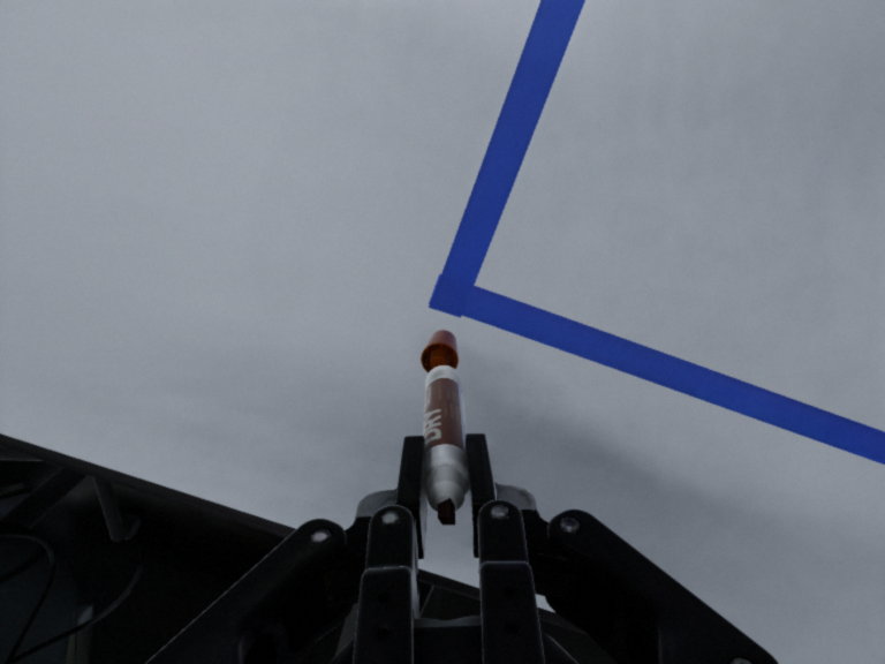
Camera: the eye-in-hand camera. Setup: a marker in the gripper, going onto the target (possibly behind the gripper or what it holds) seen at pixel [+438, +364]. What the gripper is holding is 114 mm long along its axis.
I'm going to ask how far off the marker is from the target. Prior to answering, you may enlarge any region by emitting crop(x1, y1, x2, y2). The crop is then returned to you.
crop(400, 330, 520, 450)
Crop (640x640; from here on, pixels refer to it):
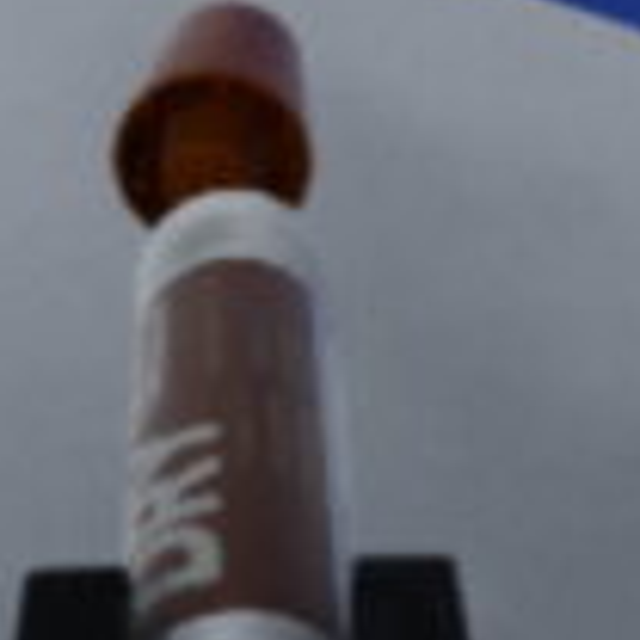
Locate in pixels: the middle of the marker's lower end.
(234,278)
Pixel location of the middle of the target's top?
(207,186)
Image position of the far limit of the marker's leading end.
(218,365)
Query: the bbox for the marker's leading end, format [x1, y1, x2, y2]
[138, 188, 329, 366]
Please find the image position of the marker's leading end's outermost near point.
(250,189)
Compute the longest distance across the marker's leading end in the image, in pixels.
191 px
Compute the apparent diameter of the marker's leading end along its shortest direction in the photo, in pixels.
177 px
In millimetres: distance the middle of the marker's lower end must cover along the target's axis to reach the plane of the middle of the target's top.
4.5 mm
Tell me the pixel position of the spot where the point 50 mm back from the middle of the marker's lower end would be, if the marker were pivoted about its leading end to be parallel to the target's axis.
(181,579)
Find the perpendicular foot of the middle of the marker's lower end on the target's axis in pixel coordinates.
(202,207)
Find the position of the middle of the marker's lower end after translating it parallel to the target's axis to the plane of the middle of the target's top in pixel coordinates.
(238,256)
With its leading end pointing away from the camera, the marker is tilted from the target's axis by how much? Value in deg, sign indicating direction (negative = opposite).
7
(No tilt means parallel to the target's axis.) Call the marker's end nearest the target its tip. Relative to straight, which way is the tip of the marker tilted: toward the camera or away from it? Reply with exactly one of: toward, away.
away
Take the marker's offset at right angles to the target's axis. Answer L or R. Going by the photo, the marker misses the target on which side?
R
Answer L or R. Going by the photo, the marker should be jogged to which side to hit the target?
L
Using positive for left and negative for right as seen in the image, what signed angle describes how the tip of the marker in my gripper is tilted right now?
4°
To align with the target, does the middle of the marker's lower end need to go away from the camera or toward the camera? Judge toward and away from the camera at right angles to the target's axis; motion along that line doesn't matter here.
Toward
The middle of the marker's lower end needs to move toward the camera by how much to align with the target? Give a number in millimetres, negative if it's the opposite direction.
6.5
